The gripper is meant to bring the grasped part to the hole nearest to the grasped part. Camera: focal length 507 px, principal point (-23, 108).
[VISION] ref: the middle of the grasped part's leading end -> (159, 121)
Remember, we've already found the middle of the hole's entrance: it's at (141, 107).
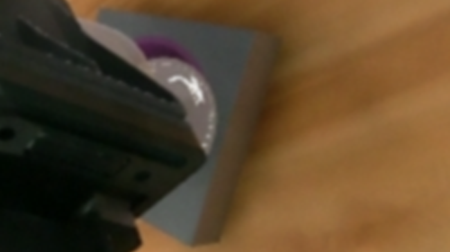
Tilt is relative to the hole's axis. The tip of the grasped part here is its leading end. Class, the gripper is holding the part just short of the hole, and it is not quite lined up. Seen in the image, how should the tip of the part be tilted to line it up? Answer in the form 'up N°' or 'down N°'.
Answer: up 3°
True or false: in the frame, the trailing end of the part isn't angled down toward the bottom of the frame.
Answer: True
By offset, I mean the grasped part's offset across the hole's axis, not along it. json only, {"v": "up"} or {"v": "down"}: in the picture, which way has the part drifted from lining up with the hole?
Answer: {"v": "down"}
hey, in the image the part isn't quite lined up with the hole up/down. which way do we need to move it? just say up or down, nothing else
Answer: up
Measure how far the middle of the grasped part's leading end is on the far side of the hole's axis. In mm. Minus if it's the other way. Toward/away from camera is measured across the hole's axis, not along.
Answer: -12.3
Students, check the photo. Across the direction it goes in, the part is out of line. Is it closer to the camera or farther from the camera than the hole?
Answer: Closer
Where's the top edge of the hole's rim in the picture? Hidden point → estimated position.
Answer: (147, 42)
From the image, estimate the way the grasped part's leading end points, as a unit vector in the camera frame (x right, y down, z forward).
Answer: [0.84, 0.11, 0.54]
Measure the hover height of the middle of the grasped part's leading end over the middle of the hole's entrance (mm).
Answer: 3.0
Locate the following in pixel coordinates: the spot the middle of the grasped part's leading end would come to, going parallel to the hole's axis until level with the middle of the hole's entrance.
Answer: (163, 122)
